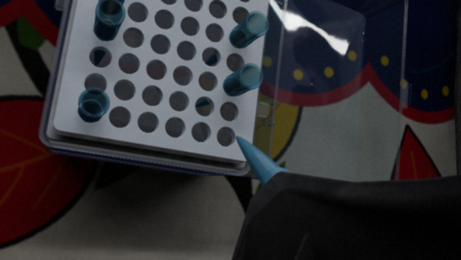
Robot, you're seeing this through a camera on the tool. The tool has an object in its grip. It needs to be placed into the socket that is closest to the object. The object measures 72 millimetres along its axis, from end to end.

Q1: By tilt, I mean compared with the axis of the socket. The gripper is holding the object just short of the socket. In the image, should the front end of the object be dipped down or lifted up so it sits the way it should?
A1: down
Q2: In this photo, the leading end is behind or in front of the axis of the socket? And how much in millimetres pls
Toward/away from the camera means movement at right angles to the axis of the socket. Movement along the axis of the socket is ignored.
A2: 0.6 mm in front
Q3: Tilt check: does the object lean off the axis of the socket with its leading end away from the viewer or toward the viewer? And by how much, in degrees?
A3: 15 deg away
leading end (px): (237, 137)
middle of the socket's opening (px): (226, 136)
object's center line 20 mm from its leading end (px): (249, 151)
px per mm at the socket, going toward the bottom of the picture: 2.5
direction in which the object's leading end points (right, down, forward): [-0.18, -0.21, 0.96]
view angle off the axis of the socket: 21 deg
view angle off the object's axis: 18 deg
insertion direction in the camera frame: [-0.36, 0.13, 0.93]
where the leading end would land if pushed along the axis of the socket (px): (226, 140)
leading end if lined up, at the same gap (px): (237, 133)
